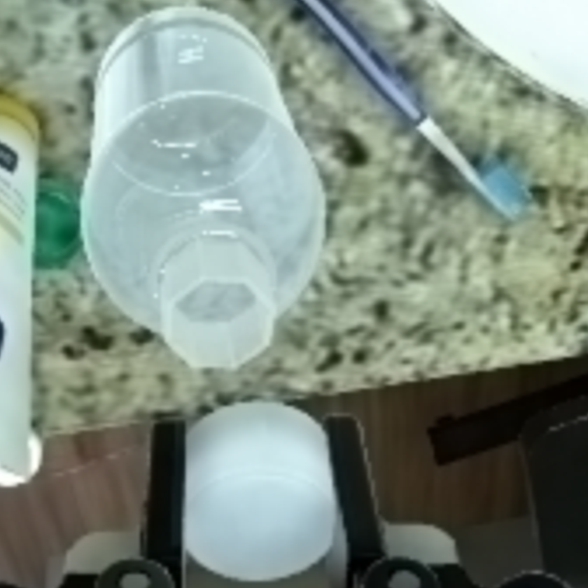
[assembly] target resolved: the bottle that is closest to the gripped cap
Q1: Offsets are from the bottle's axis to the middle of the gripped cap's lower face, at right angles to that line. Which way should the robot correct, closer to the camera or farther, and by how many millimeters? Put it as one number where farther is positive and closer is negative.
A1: -15 mm
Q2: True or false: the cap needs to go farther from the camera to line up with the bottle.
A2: False
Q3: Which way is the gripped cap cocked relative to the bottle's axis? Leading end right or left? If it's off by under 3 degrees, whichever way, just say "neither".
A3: right
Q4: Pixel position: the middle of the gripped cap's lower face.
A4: (255, 460)
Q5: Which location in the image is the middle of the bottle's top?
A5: (219, 324)
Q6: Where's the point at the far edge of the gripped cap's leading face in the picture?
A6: (265, 514)
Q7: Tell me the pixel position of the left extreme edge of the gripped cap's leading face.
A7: (179, 469)
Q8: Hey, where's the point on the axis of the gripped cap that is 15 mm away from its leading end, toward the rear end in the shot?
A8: (258, 516)
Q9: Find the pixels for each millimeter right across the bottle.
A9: 5.0
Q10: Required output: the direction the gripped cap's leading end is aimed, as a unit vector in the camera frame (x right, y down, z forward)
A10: [-0.04, -0.59, 0.81]
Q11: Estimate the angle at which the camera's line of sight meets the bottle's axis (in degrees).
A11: 33 degrees
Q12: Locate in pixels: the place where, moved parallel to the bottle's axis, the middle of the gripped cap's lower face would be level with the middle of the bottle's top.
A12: (240, 379)
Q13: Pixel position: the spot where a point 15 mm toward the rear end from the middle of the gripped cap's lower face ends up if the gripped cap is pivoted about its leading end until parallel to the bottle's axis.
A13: (266, 515)
